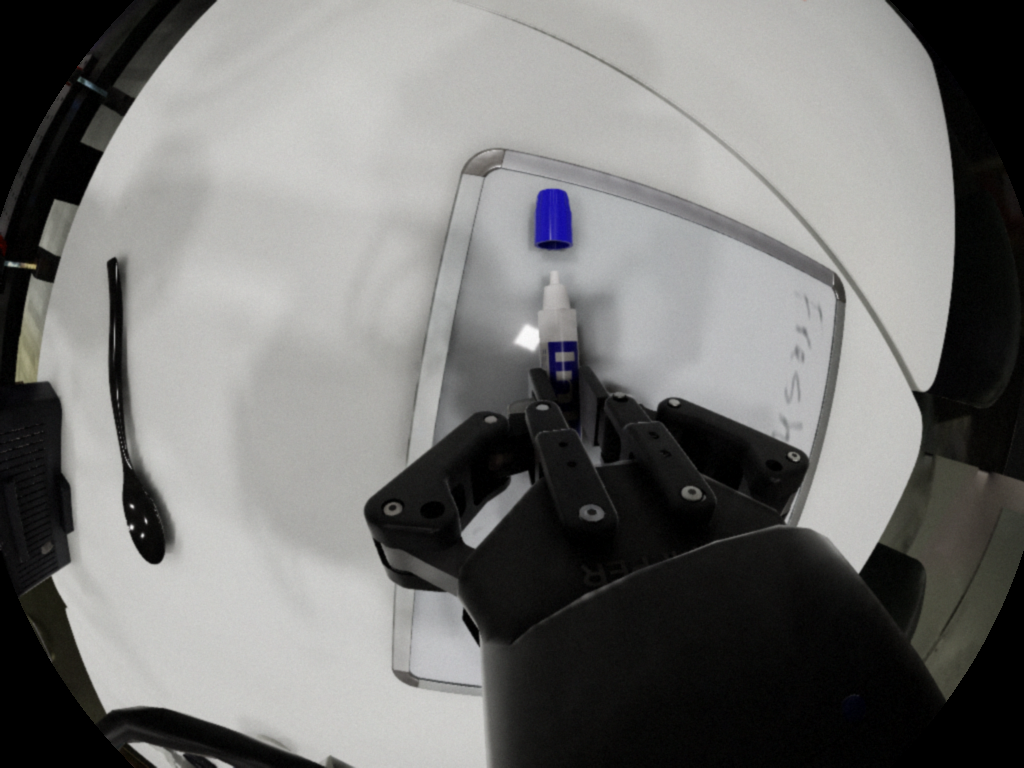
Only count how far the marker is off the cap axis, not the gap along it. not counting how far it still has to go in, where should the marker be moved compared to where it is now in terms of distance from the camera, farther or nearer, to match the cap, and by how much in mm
farther, 3 mm
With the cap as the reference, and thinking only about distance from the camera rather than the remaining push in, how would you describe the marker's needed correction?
Further from the camera
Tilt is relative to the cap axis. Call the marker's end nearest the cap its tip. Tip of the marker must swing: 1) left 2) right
2
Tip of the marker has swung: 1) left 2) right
1
